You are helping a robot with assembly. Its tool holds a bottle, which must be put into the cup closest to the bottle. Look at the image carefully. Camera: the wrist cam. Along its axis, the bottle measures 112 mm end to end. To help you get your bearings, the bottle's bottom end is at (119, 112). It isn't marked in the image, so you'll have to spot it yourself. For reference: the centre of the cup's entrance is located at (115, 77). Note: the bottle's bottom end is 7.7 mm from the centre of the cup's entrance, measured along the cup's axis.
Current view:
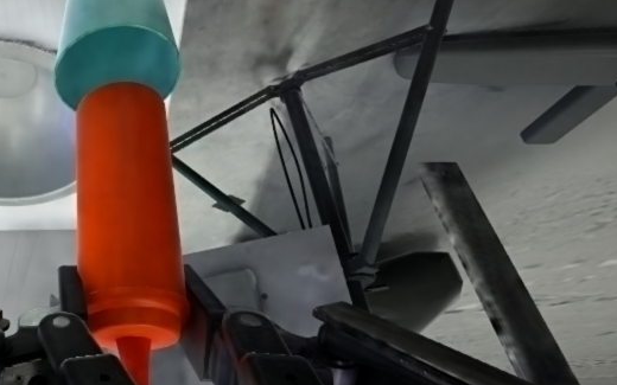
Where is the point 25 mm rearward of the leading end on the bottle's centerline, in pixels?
(122, 162)

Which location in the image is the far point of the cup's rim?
(117, 118)

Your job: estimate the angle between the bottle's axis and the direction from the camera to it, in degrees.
47

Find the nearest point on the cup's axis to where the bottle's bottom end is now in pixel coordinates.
(116, 91)

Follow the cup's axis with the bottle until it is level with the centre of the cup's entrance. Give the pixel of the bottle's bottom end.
(119, 98)

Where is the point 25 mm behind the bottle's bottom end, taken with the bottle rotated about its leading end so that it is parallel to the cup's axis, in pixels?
(122, 162)

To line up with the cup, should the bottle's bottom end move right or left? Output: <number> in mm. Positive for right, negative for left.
-1

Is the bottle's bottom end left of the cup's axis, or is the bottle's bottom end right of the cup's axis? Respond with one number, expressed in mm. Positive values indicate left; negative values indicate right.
-1

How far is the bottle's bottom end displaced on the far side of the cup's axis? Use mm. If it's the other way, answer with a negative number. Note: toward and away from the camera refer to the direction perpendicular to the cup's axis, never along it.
+11

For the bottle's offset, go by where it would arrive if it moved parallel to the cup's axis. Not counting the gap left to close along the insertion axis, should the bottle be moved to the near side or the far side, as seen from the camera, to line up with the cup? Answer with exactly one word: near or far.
near

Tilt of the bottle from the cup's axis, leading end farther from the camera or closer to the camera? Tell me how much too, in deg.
0°

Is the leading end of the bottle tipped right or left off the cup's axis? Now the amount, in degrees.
1° left
